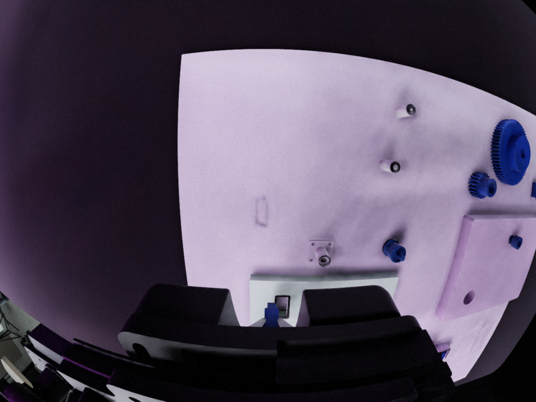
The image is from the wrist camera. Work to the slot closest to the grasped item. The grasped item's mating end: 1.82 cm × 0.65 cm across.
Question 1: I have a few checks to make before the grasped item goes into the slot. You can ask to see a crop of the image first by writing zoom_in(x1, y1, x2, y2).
zoom_in(220, 270, 320, 370)
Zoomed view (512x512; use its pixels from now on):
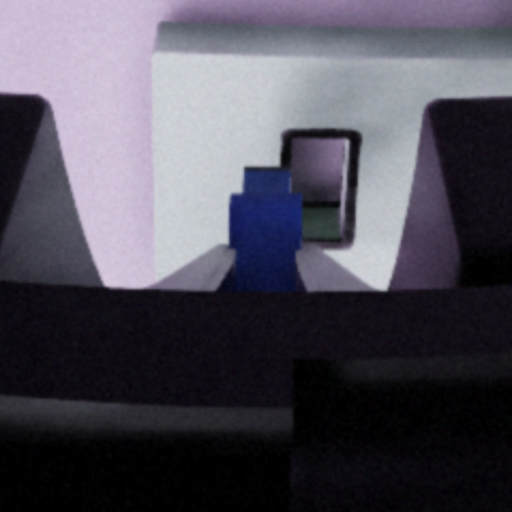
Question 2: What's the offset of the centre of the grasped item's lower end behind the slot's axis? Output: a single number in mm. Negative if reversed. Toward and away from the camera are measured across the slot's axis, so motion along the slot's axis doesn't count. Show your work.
Leading end at (268, 218), slot at (317, 191)
Gap along the axis ≈ 9.7 mm
Pushed straight in, it lands at (268, 178)
Its miss has a component of 14.3 px toward the viewer
Scale that way ≈ 5.2 px/mm
Offset = 14.3 / 5.2 = 2.8 mm
So: -2.8
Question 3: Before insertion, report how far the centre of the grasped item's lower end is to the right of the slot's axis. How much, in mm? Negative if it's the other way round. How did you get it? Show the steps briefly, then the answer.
Leading end at (268, 218), slot at (317, 191)
Gap along the axis ≈ 9.7 mm
Pushed straight in, it lands at (268, 178)
Its miss has a component of 48.9 px to the left
Scale that way ≈ 6.76 px/mm
Offset = 48.9 / 6.76 = 7.2 mm
So: -7.2
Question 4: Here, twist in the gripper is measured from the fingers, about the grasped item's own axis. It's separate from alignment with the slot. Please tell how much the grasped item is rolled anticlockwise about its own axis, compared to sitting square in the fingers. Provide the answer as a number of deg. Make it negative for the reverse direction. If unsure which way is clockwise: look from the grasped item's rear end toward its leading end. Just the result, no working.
1
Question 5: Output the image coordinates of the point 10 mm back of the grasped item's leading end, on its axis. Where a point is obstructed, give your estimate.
(266, 260)
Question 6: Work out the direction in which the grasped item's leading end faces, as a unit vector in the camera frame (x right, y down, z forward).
[0.03, -0.16, 0.99]
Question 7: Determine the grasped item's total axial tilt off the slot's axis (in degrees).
3
